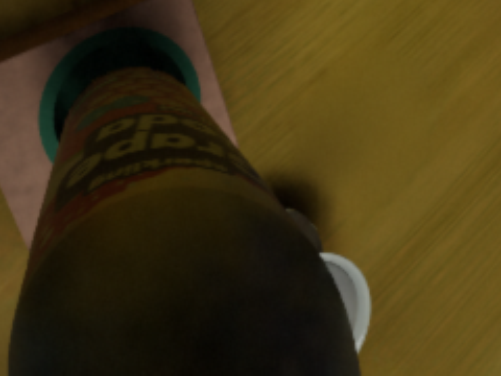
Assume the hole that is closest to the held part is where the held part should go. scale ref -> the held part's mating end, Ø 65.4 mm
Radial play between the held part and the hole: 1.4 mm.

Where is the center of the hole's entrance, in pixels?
[123, 110]
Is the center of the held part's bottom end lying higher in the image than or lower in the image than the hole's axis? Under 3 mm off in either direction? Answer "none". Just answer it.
lower
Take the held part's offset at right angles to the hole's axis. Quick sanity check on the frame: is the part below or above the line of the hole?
Below
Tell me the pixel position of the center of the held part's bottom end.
[135, 139]
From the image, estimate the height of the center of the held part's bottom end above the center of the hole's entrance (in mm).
20 mm
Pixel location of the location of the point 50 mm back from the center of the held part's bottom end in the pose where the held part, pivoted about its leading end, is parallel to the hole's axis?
[181, 195]
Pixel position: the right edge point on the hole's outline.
[188, 102]
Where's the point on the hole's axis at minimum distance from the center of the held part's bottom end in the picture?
[137, 126]
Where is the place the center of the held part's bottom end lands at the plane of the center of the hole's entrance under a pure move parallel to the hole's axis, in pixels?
[122, 122]
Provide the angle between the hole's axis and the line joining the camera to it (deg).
27.3°
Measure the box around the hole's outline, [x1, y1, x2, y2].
[53, 41, 188, 178]
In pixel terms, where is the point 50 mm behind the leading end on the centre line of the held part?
[145, 183]
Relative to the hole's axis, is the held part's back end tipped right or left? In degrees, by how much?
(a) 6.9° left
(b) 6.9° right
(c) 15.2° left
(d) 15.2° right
c
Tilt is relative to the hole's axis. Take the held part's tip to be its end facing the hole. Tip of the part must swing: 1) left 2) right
1
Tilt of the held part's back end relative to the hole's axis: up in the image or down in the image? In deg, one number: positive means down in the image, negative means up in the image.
-6.7
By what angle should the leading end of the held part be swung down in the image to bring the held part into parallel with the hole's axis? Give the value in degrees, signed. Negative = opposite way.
-6.7
